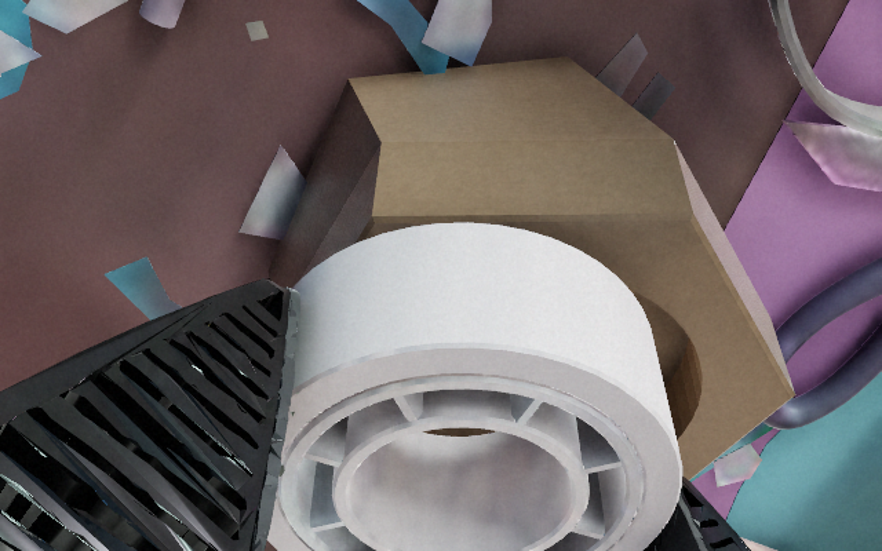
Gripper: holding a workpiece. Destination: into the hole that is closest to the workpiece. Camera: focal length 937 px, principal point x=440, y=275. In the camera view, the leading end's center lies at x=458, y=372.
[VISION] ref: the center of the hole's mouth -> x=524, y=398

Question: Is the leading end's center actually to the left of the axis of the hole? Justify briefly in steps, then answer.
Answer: Leading end at x=458, y=372, hole at x=524, y=398
Gap along the axis ≈ 16.8 mm
Pushed straight in, it lands at x=460, y=286
Its miss has a component of 61.5 px to the left
Scale that way ≈ 6.39 px/mm
Offset = 61.5 / 6.39 = 9.6 mm
So: yes
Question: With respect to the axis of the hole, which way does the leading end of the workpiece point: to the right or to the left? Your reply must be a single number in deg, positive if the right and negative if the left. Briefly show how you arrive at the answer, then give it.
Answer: Leading end at x=458, y=372
20 mm back along its center line: x=460, y=497
If it were straight, that would be at x=456, y=499
The difference has a component of 4.0 px to the right
At about 8.42 px/mm, that's 4.0 / 8.42 = 0.5 mm
Its back end leans asin(0.5 / 20) = 1° that way, so its leading end points to the left
So: -1
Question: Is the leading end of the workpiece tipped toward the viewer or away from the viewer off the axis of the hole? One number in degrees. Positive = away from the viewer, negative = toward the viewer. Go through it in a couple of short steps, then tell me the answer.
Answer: If it were straight, the workpiece would be seen about 48° from end-on
It's seen about 47° from end-on
Its back end leans 48 - 47 = 1° toward the viewer, so its leading end points away from the viewer
So: 1
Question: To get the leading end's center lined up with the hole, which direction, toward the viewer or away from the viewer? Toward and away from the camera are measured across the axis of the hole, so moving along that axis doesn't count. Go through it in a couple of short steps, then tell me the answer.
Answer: Leading end at x=458, y=372, hole at x=524, y=398
Gap along the axis ≈ 16.8 mm
Pushed straight in, it lands at x=460, y=286
Its miss has a component of 111.7 px toward the viewer
Scale that way ≈ 4.38 px/mm
Offset = 111.7 / 4.38 = 25.5 mm
So: away
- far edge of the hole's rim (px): x=523, y=498
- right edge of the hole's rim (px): x=700, y=396
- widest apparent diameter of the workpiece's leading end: 390 px
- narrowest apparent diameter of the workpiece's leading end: 266 px
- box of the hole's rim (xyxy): [351, 269, 701, 498]
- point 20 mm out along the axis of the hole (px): x=529, y=501
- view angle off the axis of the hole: 50°
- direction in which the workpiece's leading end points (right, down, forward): [0.01, -0.66, 0.75]
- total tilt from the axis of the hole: 2°
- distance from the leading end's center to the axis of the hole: 27.3 mm
